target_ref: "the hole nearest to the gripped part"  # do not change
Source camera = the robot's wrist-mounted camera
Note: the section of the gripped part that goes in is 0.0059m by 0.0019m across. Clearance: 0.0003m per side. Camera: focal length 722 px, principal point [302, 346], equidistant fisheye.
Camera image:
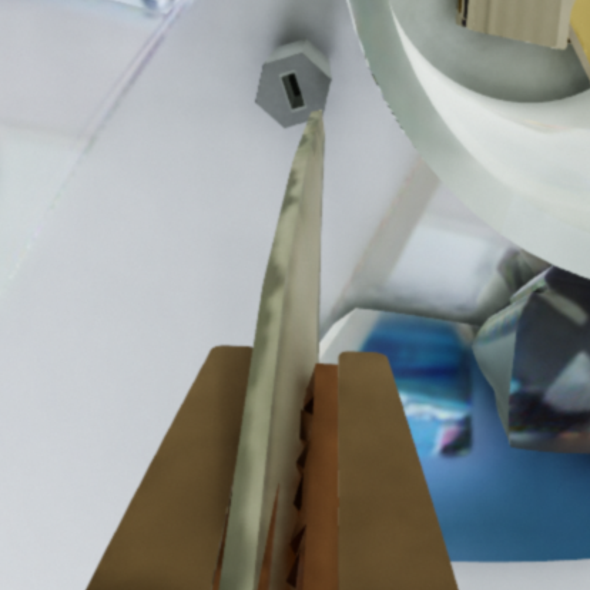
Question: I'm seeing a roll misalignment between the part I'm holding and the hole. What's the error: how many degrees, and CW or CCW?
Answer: 5° CW

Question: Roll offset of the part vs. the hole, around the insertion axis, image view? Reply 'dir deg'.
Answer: cw 5

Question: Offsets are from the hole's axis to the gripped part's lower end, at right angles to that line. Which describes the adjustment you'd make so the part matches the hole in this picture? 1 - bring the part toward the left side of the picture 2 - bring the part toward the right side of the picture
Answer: 1

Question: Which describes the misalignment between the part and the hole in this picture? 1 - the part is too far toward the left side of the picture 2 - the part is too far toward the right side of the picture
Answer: 2

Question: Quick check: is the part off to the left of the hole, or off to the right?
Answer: It's off to the right.

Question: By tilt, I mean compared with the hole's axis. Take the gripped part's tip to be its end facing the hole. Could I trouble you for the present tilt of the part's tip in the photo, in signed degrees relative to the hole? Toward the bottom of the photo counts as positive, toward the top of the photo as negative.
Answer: -7°

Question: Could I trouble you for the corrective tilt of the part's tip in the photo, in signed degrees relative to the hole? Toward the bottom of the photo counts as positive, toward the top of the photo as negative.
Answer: +7°

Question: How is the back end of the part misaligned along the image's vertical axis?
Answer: Tilted down

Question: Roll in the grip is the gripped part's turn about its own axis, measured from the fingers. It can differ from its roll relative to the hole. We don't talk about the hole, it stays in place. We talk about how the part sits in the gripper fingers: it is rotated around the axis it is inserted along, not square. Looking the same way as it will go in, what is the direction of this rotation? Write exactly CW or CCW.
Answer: CCW

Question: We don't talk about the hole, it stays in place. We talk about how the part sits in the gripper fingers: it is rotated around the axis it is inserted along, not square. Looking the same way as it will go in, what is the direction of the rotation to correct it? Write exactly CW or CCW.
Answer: CW

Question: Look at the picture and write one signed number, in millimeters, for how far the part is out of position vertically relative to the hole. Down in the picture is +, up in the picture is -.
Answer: +3 mm

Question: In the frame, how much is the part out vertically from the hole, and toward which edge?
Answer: 3 mm, toward the bottom edge
